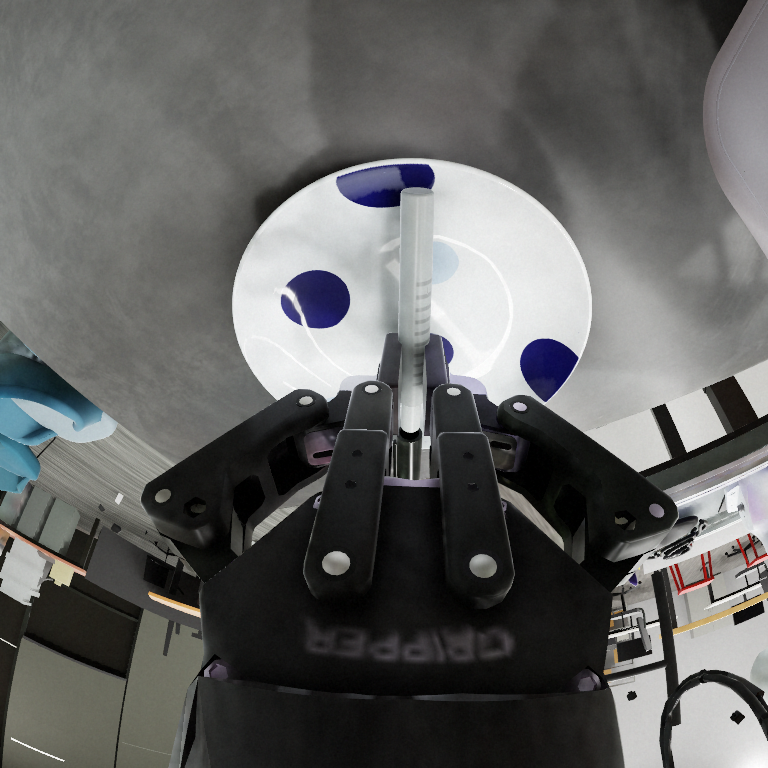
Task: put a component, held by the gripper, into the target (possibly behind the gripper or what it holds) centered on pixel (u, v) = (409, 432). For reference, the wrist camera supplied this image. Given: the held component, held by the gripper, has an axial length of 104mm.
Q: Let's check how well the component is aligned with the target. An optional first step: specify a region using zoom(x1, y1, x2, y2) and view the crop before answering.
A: zoom(370, 370, 470, 470)
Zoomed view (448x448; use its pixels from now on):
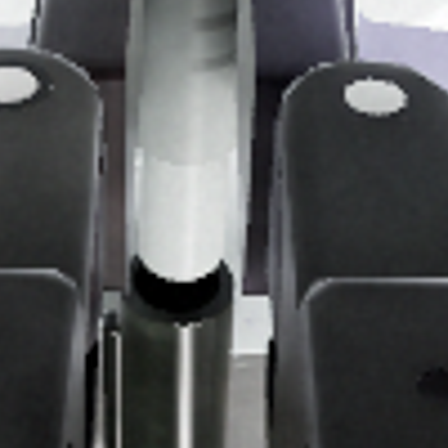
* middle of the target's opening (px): (176, 282)
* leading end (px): (180, 248)
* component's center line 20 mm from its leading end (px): (187, 107)
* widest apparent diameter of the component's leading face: 84 px
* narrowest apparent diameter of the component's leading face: 63 px
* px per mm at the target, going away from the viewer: 6.8
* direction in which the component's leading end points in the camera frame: [0.02, 0.73, 0.68]
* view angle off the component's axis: 41 degrees
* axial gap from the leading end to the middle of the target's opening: 5 mm
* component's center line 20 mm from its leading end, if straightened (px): (186, 94)
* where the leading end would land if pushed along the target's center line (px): (179, 282)
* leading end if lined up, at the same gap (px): (178, 247)

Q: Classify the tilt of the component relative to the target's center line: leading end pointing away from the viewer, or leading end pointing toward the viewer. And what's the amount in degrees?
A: 5 degrees away

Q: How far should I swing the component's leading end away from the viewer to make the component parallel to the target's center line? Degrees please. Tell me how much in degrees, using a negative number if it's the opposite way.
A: -5

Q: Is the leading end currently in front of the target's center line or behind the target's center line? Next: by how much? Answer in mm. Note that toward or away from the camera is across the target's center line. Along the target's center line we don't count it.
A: 0 mm
